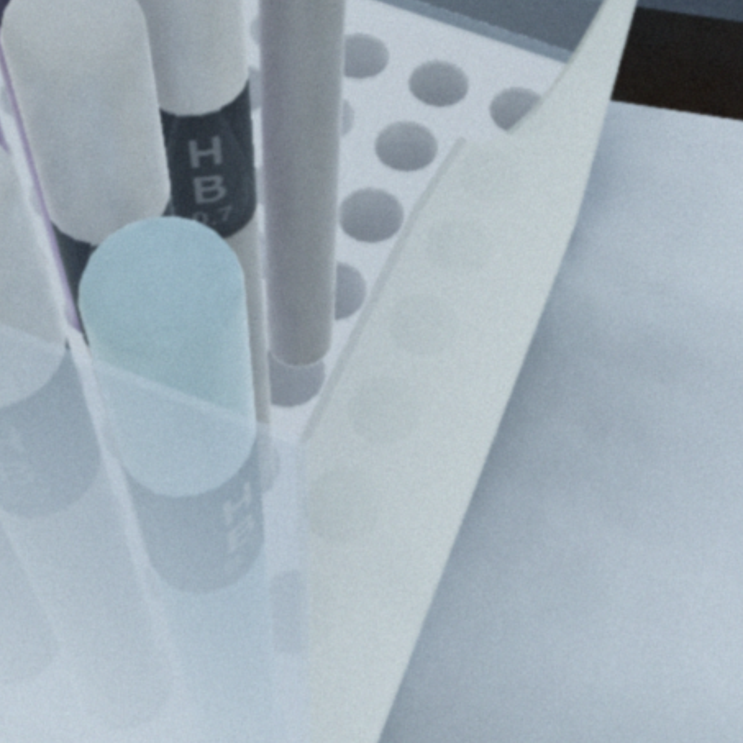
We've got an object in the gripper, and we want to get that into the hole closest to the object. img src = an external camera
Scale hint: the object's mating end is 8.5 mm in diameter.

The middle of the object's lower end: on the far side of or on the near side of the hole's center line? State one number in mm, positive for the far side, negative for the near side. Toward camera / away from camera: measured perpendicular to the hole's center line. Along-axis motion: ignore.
2.4
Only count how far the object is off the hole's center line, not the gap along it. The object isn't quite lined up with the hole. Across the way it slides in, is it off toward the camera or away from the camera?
away
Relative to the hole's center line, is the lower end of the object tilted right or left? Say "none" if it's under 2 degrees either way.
none
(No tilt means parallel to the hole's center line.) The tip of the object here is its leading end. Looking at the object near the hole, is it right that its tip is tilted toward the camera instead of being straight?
Yes
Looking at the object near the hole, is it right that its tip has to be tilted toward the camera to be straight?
No
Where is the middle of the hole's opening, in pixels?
(288, 373)
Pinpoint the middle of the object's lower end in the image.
(300, 344)
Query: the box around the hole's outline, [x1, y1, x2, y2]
[251, 340, 325, 407]
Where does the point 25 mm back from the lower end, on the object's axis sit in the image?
(300, 220)
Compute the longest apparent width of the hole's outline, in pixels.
75
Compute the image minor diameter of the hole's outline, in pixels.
66
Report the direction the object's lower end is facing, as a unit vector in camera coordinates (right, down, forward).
[-0.12, 0.71, 0.70]
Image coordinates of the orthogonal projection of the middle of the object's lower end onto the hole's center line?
(288, 361)
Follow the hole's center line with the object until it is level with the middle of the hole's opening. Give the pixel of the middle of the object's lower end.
(300, 356)
